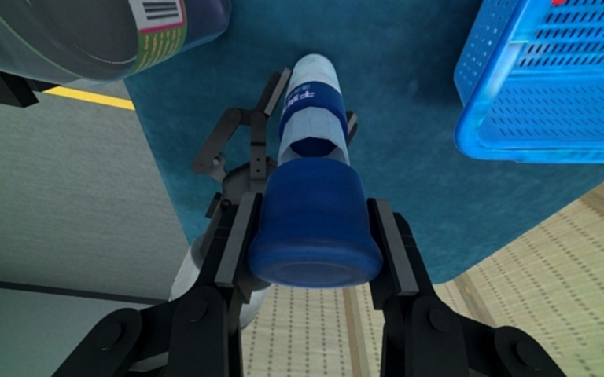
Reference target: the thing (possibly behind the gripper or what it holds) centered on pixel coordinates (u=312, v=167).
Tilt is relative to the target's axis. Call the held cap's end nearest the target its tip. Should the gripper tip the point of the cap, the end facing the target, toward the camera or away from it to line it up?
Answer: Away from it
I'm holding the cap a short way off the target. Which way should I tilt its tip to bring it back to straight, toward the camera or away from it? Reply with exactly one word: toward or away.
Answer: away
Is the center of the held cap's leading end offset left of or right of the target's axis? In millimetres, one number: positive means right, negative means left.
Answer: 0.5
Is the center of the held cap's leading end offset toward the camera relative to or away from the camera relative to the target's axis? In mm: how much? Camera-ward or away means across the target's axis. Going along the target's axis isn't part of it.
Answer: 0.0 mm
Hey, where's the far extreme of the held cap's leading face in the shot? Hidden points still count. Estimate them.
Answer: [313, 215]
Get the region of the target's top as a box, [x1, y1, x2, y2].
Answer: [277, 133, 349, 193]
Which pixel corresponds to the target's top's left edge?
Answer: [276, 166]
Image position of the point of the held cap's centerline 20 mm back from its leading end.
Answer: [313, 230]
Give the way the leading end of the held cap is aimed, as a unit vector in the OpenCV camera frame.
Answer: [0.04, -0.79, 0.61]
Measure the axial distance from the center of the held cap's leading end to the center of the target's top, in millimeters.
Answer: 19.5
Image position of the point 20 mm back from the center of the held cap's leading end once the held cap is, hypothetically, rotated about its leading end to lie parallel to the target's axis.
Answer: [313, 225]
